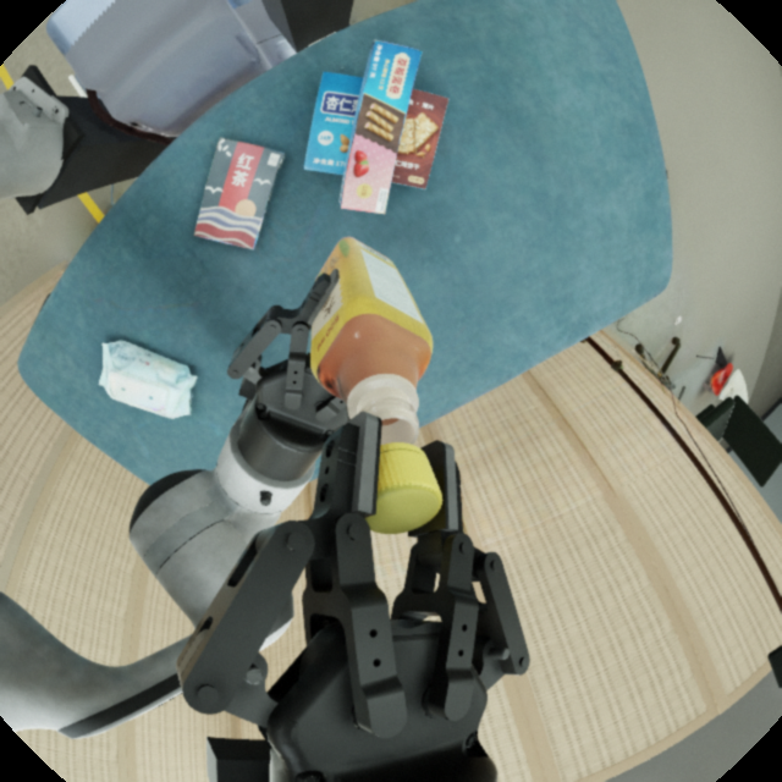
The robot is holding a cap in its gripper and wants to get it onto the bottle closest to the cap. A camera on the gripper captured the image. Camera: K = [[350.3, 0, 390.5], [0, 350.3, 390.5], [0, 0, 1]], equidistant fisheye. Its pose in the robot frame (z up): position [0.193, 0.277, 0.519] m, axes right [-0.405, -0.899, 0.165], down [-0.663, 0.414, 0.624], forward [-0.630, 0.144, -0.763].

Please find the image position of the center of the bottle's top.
(390, 436)
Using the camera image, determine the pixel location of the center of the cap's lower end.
(389, 470)
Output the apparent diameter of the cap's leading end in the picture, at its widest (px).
78 px
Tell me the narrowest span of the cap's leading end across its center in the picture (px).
51 px
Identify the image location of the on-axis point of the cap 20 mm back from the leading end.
(402, 510)
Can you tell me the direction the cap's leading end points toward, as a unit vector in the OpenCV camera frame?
[-0.22, -0.56, 0.80]
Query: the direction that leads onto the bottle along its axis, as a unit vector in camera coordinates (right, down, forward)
[-0.17, -0.62, 0.76]
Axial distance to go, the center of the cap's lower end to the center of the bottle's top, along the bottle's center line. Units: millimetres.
16.4 mm
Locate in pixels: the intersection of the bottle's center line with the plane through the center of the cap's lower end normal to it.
(397, 466)
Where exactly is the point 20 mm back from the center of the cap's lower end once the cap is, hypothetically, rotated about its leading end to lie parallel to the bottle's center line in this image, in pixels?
(399, 512)
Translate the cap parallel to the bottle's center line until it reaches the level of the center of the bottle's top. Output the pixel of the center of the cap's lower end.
(383, 440)
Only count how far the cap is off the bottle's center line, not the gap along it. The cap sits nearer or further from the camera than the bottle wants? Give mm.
Further, 1.2 mm.
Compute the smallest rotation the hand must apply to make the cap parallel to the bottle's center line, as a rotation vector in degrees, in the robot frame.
[-5, -3, 0]
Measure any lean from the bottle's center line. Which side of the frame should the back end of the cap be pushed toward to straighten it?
Left
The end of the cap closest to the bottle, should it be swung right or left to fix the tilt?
It should be swung right.
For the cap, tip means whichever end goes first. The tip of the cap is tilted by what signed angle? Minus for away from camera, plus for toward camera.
-4°
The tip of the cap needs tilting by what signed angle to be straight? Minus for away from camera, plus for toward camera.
+4°
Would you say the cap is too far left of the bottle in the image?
Yes
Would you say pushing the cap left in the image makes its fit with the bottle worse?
Yes
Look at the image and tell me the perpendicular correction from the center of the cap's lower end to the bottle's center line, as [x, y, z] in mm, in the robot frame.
[0.3, -3.2, 0.0]
